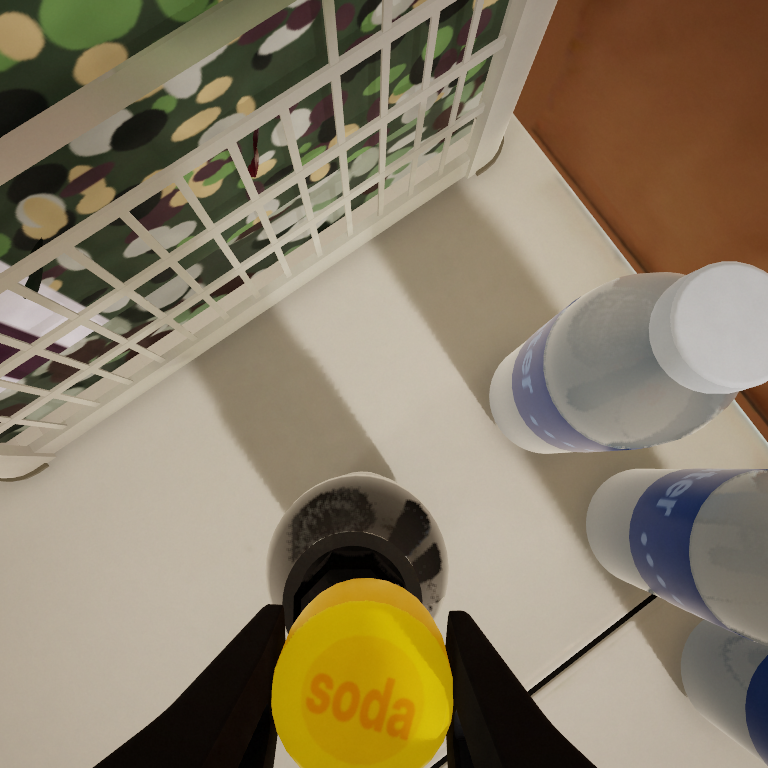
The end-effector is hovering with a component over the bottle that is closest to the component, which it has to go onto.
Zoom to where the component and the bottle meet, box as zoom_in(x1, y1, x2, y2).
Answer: zoom_in(240, 438, 570, 768)
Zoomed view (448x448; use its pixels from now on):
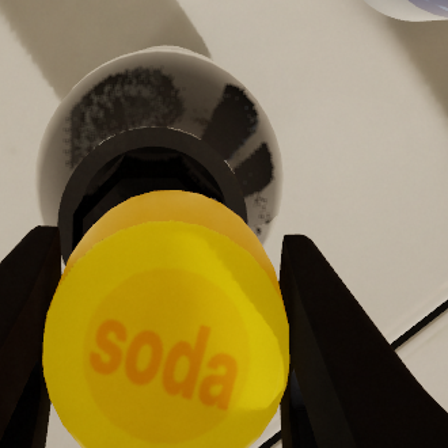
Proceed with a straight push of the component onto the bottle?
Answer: No. Move the component 3.0 mm left and 4.7 mm up in the image. Then push it straight on.
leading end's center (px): [170, 297]
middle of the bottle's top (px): [149, 247]
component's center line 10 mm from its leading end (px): [168, 324]
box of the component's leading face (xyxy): [65, 190, 274, 408]
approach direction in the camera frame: [-0.02, 0.13, 0.99]
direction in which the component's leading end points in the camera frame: [-0.01, 0.11, 0.99]
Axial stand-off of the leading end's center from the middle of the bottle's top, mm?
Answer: Can't tell exactly from nearly end-on: roughly 4 to 18 mm. A side view would settle it.
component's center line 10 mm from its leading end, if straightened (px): [169, 323]
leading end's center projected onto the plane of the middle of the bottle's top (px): [170, 282]
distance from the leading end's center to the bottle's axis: 5.6 mm
